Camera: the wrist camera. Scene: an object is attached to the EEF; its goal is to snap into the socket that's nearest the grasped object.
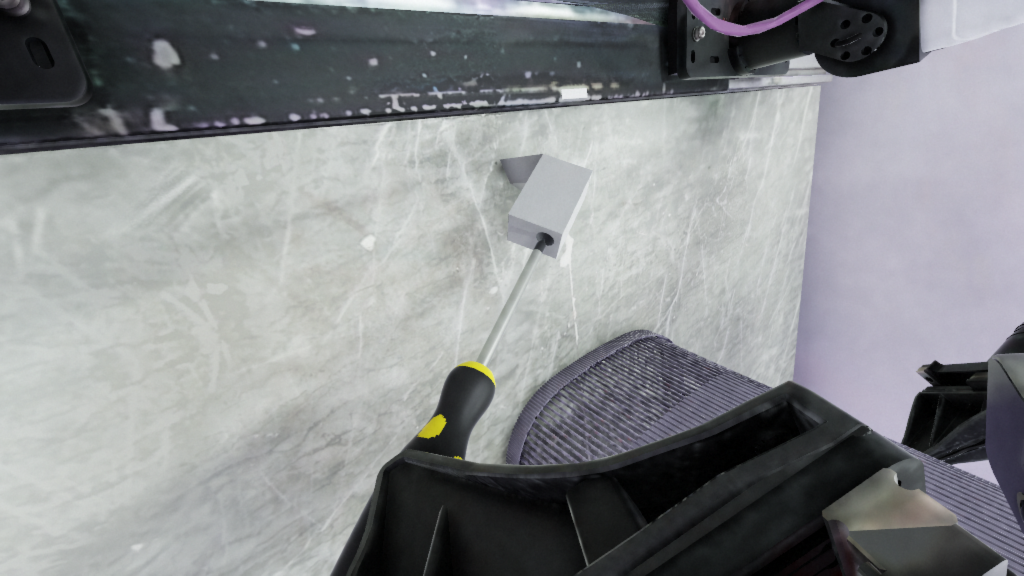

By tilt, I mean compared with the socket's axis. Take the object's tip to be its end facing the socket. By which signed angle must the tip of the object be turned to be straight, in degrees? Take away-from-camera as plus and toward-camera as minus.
-15°
